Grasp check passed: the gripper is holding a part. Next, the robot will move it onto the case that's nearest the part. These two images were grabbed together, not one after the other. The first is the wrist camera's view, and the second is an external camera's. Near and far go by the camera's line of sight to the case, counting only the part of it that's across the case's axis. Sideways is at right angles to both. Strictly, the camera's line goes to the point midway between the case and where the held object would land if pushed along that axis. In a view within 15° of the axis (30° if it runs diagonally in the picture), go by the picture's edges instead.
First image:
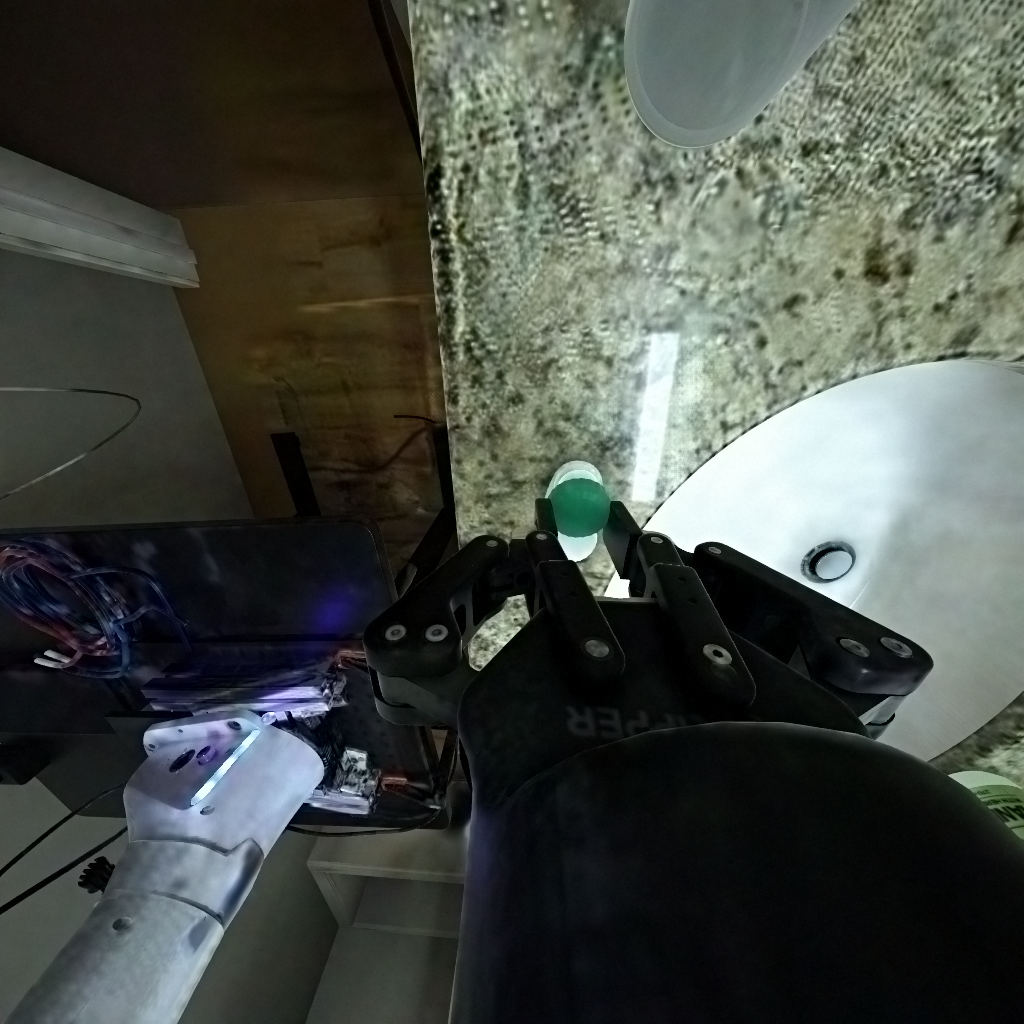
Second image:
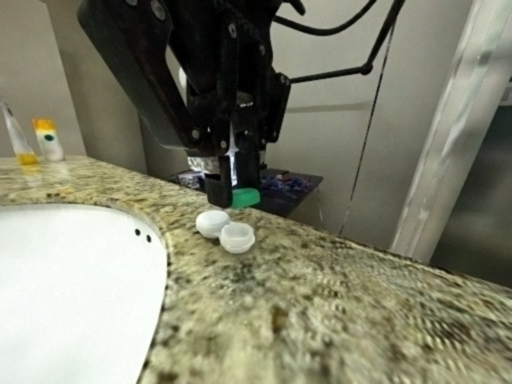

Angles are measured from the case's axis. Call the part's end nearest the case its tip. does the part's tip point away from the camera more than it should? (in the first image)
no

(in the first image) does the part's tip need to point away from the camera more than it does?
yes

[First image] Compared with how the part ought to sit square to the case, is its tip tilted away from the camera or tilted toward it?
Toward it

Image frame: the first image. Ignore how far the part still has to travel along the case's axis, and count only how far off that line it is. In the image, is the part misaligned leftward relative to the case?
Yes

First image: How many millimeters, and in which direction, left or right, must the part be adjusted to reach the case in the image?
2.5 mm, right

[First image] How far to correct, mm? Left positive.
-2.5 mm

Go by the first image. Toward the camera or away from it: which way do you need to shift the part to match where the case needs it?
Away

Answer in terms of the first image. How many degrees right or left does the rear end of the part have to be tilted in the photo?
6° right.

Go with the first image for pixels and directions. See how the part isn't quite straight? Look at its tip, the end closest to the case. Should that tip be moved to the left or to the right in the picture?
Left
